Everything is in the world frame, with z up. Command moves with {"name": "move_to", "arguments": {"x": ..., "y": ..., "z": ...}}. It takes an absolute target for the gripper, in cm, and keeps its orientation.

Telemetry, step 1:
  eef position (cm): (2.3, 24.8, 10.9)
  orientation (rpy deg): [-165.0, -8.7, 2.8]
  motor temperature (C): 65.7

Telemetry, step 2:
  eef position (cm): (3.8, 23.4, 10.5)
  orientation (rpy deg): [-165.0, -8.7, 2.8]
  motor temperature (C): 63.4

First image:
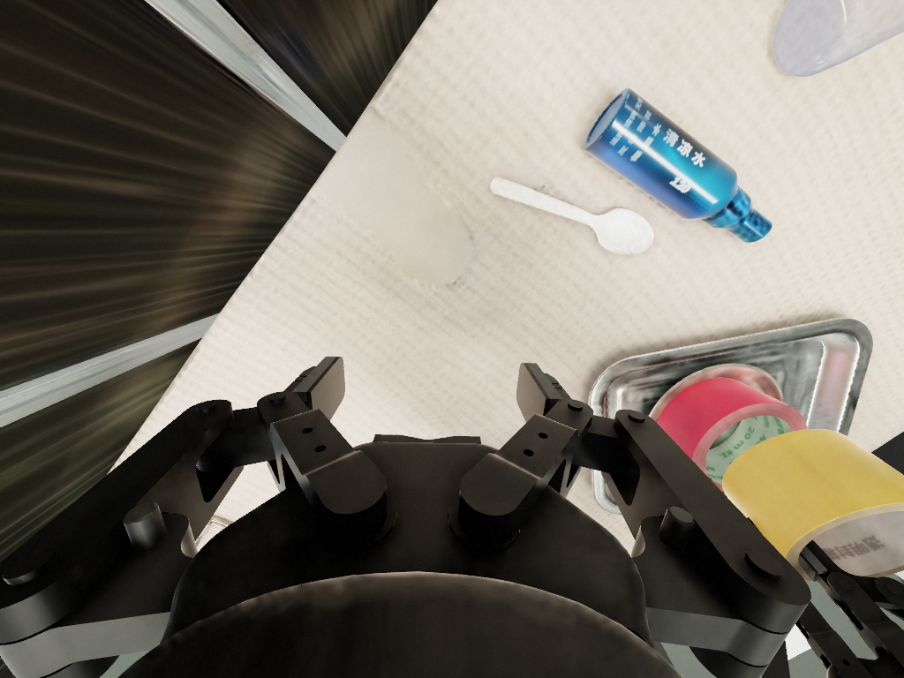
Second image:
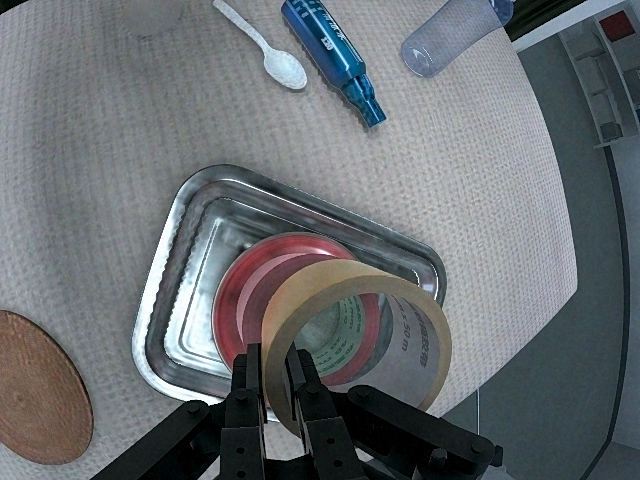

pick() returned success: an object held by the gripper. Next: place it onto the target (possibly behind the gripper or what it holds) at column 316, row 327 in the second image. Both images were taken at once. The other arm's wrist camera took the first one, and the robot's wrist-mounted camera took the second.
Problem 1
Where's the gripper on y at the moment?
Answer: 23.4 cm
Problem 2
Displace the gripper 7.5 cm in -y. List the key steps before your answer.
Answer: Now at (3.8, 23.4, 10.5)
Move by (0.0, -7.5, 0.0)
x: 3.8 + 0.0 = 3.8
y: 23.4 - 7.5 = 15.9
z: 10.5 + 0.0 = 10.5
=> {"name": "move_to", "arguments": {"x": 3.8, "y": 15.9, "z": 10.5}}
